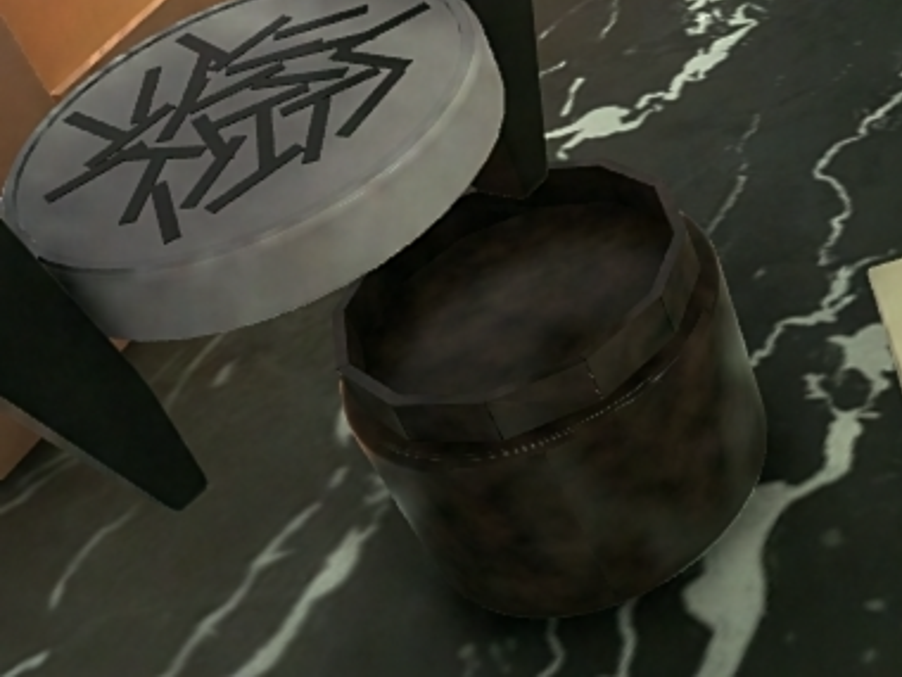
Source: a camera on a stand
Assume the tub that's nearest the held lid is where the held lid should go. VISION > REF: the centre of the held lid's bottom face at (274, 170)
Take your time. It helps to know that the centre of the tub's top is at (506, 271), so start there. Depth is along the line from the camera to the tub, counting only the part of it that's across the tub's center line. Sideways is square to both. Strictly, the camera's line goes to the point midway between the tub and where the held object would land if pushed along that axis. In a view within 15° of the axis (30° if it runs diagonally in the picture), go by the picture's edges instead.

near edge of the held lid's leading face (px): (325, 301)
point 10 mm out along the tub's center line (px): (475, 202)
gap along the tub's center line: 26.5 mm
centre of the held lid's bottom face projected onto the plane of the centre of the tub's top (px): (378, 364)
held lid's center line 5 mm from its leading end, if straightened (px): (253, 129)
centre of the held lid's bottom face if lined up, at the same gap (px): (419, 79)
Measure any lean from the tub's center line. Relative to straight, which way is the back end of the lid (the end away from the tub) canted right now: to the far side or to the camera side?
Camera side
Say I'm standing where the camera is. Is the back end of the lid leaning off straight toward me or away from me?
Toward
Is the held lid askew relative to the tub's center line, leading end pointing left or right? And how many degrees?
left, 1 degree
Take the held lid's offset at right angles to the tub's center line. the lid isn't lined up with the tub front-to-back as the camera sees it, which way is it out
forward, toward the camera
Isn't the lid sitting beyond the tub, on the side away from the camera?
No
